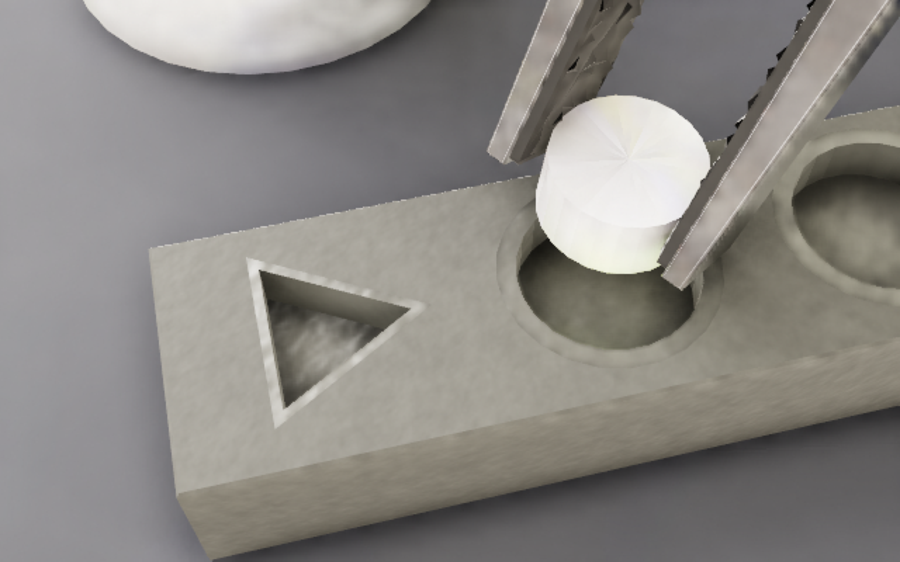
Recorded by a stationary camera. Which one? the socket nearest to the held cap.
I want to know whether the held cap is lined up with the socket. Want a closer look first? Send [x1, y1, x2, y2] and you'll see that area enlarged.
[360, 30, 780, 450]
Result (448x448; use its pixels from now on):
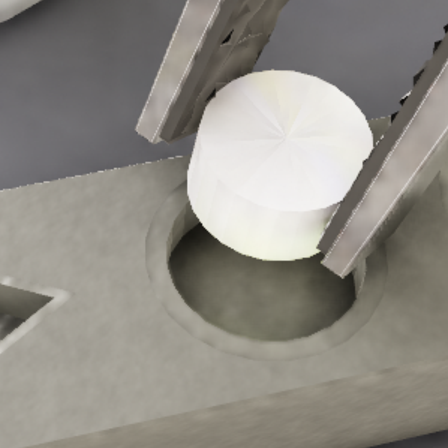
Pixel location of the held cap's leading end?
(269, 195)
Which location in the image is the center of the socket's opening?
(265, 254)
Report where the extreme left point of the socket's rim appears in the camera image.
(167, 236)
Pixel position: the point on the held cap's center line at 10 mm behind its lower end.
(279, 161)
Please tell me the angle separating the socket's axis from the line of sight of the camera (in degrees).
34
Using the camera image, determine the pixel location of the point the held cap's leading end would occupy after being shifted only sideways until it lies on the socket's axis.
(267, 248)
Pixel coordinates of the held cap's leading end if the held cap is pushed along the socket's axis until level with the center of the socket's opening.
(268, 202)
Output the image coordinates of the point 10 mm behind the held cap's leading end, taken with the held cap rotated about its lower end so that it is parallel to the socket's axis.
(276, 159)
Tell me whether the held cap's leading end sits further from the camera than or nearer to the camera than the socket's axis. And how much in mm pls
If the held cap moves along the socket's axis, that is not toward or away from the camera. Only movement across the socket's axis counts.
10.9 mm further
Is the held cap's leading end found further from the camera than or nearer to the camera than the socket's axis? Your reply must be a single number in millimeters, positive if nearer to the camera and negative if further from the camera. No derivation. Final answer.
-10.9
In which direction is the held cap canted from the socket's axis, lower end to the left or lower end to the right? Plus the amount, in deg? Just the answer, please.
3 degrees left
